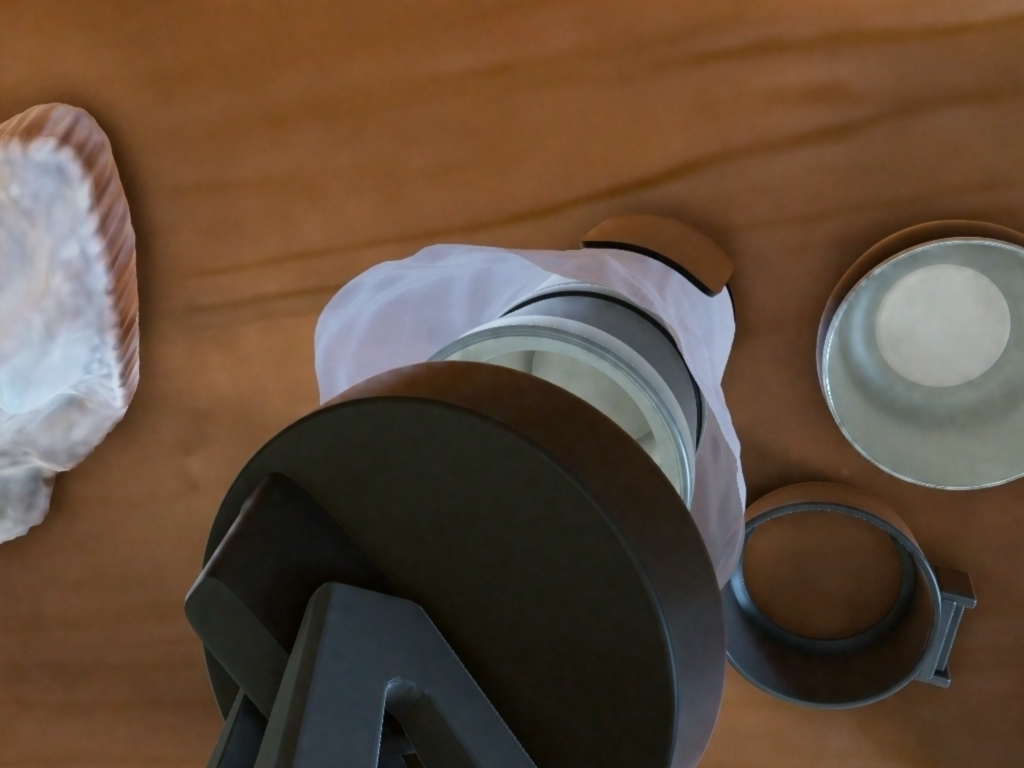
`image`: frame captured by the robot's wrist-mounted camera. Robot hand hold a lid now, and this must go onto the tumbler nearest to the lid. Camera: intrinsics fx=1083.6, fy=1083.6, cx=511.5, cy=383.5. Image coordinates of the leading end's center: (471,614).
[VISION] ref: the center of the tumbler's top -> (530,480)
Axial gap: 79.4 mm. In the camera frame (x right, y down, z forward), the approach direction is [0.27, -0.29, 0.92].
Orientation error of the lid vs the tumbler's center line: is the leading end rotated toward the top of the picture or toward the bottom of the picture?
down
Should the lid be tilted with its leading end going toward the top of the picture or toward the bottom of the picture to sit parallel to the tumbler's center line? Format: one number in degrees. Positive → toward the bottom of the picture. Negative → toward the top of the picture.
-6
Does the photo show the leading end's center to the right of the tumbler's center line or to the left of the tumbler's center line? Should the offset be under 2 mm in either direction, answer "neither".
right
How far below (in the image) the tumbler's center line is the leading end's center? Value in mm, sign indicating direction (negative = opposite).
-12.1
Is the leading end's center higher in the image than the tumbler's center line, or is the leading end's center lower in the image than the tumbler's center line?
higher
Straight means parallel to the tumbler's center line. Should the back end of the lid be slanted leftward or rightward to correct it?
It should be slanted rightward.
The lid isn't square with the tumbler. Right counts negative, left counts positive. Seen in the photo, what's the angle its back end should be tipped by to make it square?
-8°
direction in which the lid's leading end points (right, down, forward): [0.40, -0.16, 0.90]
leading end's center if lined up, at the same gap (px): (396,675)
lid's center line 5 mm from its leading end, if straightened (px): (460,632)
